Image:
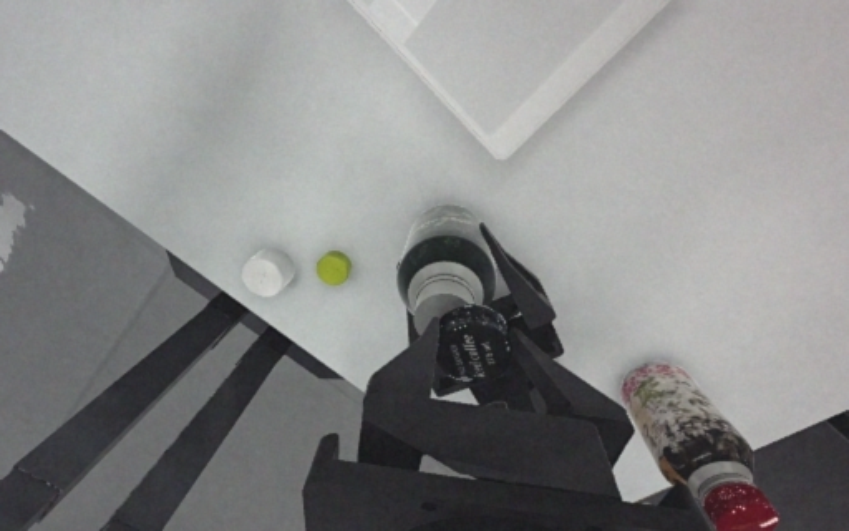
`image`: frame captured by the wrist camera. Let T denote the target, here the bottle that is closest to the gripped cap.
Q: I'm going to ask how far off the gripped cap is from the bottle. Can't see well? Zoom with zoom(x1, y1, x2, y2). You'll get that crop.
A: zoom(360, 240, 550, 430)
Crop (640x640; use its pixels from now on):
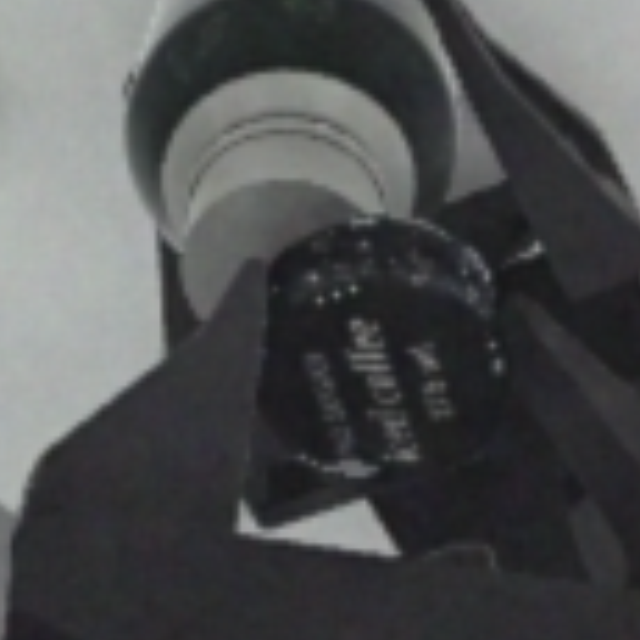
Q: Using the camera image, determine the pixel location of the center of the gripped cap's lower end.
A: (373, 312)
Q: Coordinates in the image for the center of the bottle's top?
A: (284, 271)
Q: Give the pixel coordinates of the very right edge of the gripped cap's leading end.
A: (495, 312)
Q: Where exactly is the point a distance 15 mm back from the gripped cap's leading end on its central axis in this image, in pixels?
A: (379, 375)
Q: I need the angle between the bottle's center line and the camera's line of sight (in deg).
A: 33°
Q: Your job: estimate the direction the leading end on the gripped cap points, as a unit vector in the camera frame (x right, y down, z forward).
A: [0.06, -0.45, 0.89]
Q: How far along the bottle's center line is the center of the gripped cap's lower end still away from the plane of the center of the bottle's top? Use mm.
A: 4.3 mm
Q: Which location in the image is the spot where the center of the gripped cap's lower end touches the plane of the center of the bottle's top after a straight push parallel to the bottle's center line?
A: (372, 297)
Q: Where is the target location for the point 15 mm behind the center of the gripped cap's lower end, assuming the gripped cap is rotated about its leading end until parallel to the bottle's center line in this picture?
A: (377, 371)
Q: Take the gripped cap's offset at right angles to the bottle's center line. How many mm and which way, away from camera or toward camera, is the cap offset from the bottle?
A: 4.7 mm away from the camera.
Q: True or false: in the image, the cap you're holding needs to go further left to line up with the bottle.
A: True
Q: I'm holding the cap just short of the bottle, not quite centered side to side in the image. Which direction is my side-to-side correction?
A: Leftward.
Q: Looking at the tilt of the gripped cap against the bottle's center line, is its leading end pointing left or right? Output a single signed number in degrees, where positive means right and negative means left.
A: -1
